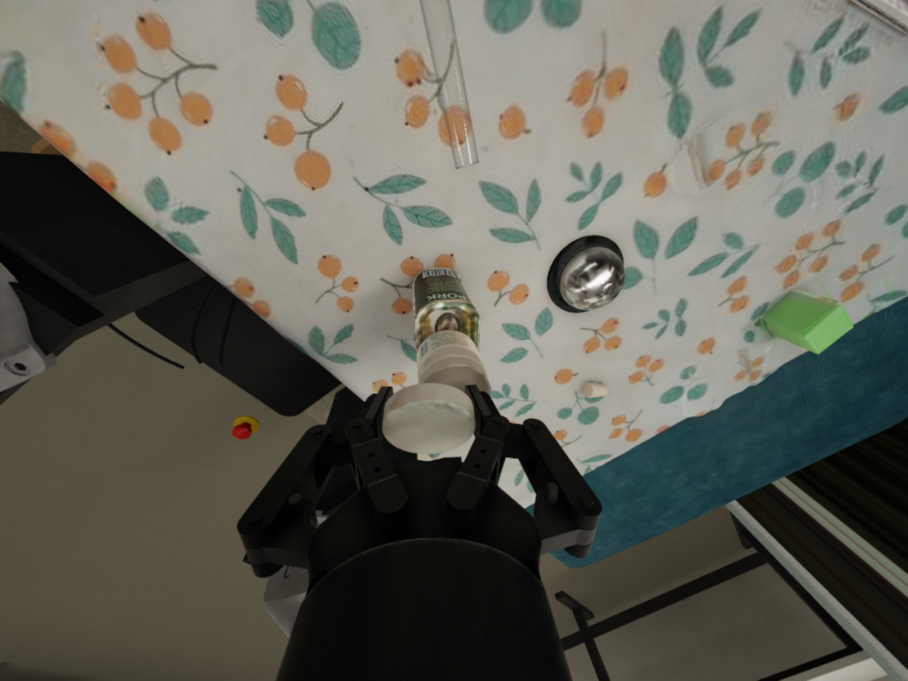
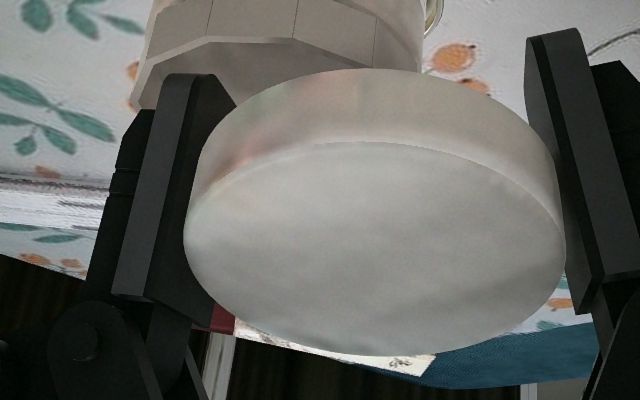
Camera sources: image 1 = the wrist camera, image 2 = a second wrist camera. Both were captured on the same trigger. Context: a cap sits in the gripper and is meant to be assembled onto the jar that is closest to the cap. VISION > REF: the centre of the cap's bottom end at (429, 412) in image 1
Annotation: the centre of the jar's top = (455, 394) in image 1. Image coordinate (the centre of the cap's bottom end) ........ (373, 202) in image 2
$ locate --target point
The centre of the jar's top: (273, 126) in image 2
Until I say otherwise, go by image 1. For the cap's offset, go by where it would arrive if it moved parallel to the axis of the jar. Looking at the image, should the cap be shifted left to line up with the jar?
No

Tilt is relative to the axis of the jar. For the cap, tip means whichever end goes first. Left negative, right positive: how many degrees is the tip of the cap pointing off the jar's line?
5.3°

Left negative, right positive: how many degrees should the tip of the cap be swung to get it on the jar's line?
-5.3°

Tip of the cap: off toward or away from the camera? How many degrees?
Toward, 11.5°

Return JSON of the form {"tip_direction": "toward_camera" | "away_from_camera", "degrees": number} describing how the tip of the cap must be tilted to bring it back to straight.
{"tip_direction": "away_from_camera", "degrees": 11.5}
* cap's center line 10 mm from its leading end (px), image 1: (429, 426)
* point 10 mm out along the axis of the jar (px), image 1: (457, 404)
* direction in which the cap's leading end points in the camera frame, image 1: [-0.06, -0.65, 0.76]
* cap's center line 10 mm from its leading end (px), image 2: (370, 255)
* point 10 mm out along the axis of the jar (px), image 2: (265, 177)
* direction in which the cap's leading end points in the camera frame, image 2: [0.09, -0.78, 0.62]
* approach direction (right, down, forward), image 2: [0.11, -0.89, 0.43]
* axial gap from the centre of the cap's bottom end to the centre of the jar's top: 14.9 mm
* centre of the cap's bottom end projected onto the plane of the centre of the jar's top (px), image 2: (380, 121)
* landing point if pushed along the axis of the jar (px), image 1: (427, 397)
